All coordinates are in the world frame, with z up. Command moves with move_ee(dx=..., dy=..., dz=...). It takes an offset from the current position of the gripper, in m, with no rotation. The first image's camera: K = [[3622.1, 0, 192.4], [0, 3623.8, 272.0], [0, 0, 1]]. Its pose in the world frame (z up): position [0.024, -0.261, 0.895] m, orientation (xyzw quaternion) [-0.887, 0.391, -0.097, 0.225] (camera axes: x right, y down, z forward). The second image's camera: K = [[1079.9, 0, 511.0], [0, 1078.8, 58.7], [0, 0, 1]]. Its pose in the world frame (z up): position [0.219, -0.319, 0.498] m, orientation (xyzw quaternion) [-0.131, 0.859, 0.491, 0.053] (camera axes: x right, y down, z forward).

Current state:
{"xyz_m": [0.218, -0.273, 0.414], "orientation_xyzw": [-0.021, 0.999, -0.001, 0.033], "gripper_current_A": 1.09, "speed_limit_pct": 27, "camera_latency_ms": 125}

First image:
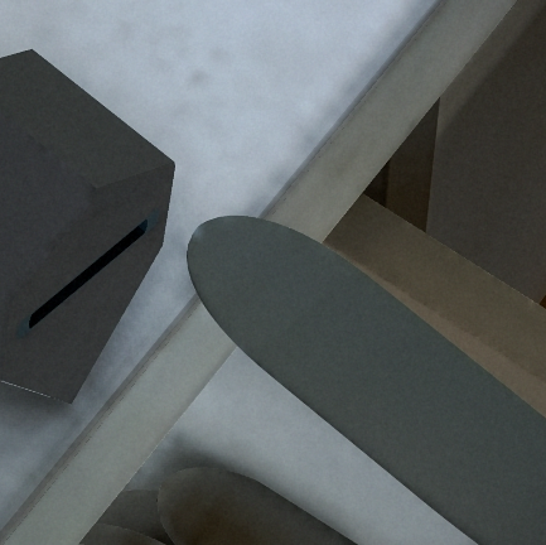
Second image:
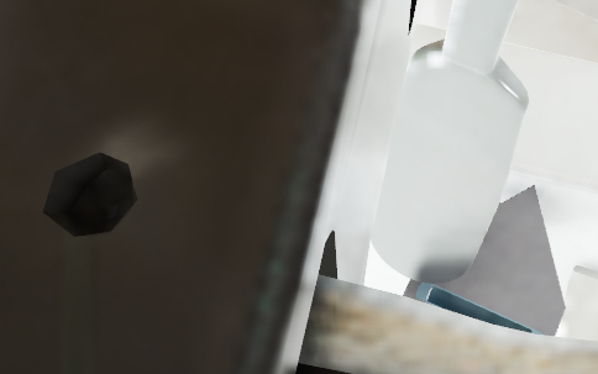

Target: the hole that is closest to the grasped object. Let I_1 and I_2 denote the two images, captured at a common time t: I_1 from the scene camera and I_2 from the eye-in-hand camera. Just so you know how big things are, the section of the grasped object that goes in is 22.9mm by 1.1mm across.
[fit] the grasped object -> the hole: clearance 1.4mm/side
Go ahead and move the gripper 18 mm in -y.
move_ee(dx=0.000, dy=-0.018, dz=0.000)
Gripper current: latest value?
1.09 A
